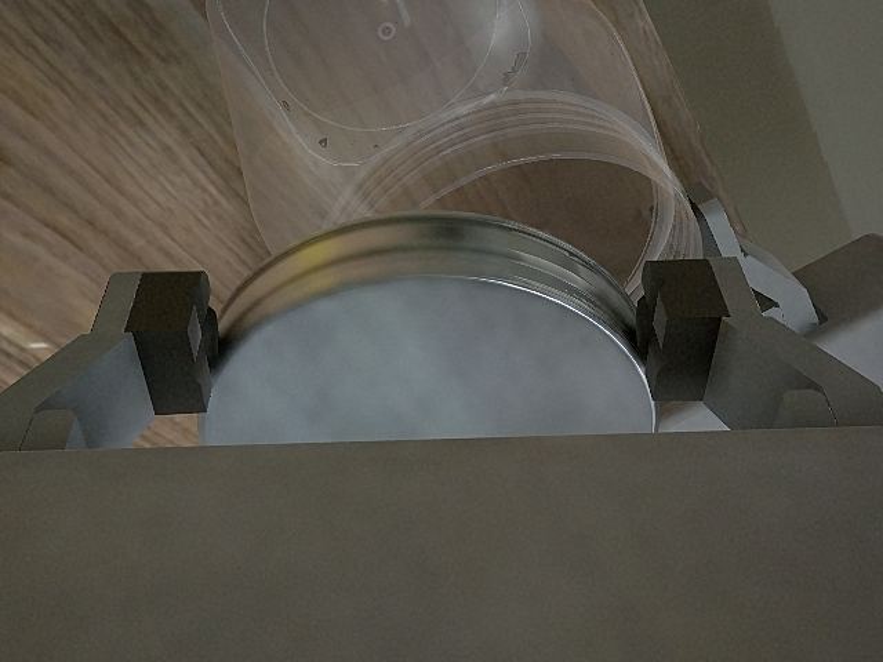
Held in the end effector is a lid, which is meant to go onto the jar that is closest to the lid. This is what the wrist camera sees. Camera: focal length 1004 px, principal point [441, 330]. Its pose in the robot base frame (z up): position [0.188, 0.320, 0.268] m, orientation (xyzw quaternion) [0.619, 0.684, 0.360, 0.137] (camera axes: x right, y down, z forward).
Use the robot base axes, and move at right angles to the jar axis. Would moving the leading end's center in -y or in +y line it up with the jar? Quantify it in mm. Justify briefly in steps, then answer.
Move right ≈ 22.8 mm, along [-0.49, 0.87, 0.00]
Move away from the camera ≈ 3.8 mm, along [0.87, 0.49, 0.00]
y: 22.8 × 0.87 + 3.8 × 0.49 = 21.7 mm
Final answer: 21.7 mm +y
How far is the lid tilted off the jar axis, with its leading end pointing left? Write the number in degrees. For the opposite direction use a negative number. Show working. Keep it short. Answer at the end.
Leading end at [428, 385]
10 mm back along its center line: [429, 425]
If it were straight, that would be at [442, 423]
The difference has a component of 12.5 px left
At about 5.45 px/mm, that's 12.5 / 5.45 = 2.3 mm
Its rear end leans asin(2.3 / 10) = 13° that way, so its leading end points right
Final answer: -13
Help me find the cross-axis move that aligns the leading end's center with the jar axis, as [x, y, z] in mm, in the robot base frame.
[-7.8, 21.8, 0.0]
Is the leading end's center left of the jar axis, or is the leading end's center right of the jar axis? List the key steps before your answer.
Leading end at [428, 385], jar at [526, 315]
Gap along the axis ≈ 10.6 mm
Pushed straight on, it lands at [415, 347]
Its miss has a component of 114.8 px left
Scale that way ≈ 5.03 px/mm
Offset = 114.8 / 5.03 = 22.8 mm
Final answer: Left
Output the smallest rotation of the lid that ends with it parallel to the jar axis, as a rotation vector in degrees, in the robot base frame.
[-13, -3, 0]
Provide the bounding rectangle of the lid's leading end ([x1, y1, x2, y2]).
[205, 208, 650, 515]
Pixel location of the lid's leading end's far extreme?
[486, 509]
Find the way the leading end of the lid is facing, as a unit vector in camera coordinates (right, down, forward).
[-0.02, -0.69, 0.72]
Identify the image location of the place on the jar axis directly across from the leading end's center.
[543, 351]
